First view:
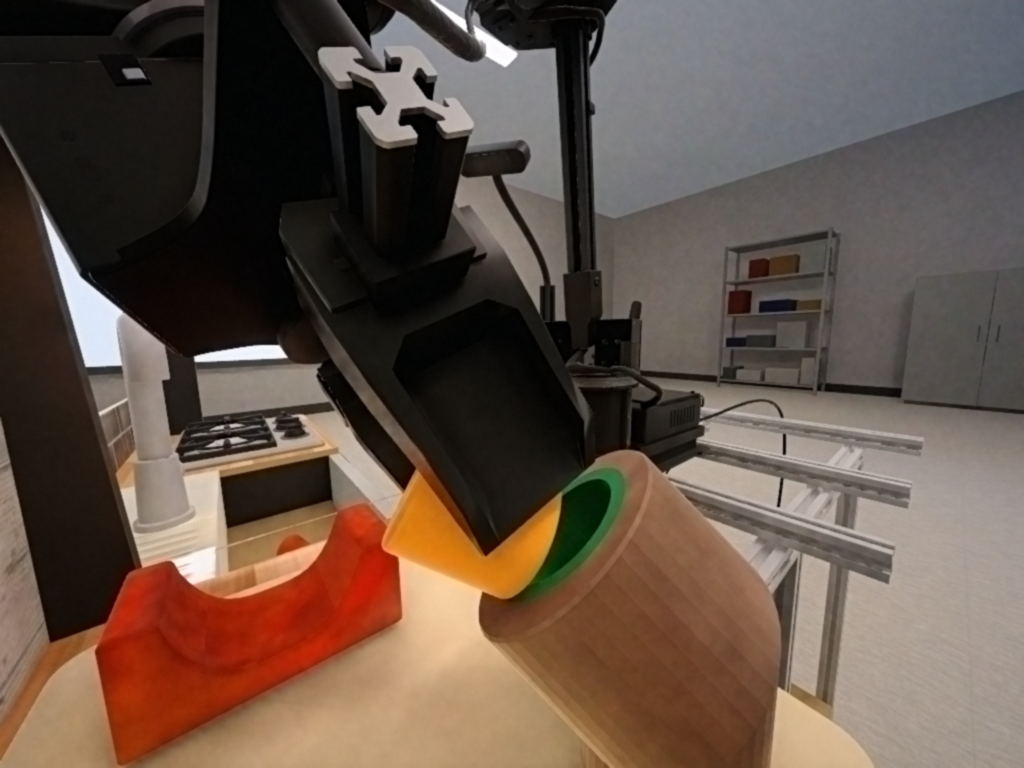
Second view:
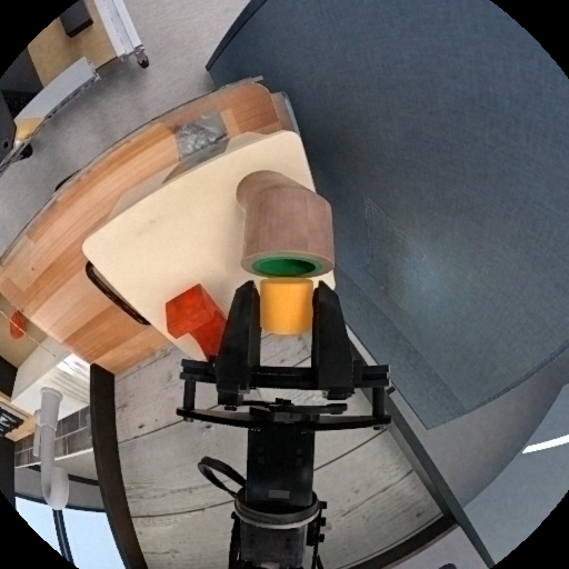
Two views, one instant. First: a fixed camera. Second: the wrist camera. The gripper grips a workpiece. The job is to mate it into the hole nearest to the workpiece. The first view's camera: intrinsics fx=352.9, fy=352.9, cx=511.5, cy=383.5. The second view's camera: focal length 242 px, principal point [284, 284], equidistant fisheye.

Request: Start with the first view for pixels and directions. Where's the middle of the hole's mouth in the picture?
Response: [558, 528]

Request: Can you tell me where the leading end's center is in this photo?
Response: [527, 530]

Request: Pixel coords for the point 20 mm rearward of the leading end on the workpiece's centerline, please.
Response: [437, 489]

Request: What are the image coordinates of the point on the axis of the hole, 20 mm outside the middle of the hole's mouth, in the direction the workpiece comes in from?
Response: [491, 458]

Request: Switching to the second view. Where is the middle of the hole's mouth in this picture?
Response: [287, 268]

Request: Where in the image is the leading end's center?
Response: [286, 279]

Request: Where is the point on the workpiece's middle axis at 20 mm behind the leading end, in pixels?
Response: [286, 317]

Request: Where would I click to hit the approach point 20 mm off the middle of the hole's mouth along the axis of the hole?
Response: [286, 308]

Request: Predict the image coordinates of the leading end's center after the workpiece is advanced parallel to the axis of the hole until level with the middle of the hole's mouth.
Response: [286, 270]

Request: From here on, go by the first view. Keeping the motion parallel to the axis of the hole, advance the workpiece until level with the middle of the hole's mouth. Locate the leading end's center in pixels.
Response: [544, 547]

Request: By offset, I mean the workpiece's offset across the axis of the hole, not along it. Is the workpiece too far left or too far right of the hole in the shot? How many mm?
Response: Left, 4.7 mm

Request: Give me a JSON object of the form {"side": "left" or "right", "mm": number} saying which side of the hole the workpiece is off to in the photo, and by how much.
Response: {"side": "left", "mm": 4.7}

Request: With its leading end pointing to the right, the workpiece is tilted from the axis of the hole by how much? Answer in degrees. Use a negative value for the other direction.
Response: 20

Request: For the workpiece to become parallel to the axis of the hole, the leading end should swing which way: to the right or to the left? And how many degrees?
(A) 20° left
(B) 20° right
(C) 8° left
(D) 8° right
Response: A

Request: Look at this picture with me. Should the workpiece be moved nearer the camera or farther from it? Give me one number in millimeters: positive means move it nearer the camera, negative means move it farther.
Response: -0.8 mm

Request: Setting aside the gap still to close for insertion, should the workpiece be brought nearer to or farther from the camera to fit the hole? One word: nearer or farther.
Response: farther

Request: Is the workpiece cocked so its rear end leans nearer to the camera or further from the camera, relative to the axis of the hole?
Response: Nearer

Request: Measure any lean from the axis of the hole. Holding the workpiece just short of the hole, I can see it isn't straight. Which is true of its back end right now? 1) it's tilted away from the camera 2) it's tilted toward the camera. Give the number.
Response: 2

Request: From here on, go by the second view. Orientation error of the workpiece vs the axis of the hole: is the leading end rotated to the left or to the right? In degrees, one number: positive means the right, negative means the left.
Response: -1

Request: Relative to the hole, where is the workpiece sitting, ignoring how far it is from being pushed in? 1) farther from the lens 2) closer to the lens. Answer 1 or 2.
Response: 1
